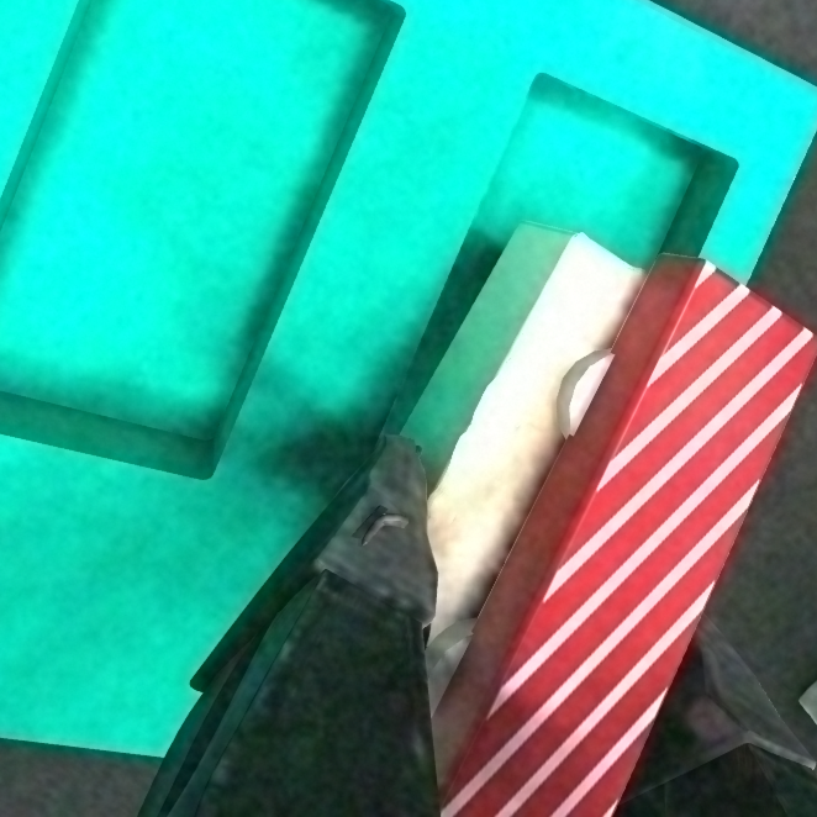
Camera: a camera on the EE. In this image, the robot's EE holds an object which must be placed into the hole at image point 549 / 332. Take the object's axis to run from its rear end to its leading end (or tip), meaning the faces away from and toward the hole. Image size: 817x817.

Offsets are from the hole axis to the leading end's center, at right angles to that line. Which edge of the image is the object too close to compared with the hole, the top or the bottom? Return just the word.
bottom

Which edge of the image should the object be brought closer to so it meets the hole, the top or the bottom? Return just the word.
top

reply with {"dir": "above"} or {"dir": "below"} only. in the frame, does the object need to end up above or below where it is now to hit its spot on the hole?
{"dir": "above"}

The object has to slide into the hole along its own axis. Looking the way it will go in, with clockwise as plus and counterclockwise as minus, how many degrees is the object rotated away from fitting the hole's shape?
+11.5°

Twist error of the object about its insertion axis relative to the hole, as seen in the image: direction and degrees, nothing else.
clockwise 11.5°

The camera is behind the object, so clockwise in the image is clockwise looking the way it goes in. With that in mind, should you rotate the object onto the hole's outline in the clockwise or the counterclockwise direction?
Rotate it in the counterclockwise direction.

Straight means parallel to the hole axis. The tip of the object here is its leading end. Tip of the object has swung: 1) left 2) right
1

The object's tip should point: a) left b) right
b

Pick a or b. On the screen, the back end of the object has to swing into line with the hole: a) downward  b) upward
a

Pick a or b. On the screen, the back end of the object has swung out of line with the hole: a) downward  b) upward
b

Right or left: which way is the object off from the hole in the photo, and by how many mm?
Left, 12 mm

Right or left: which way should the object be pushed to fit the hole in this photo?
It should be pushed to the right.
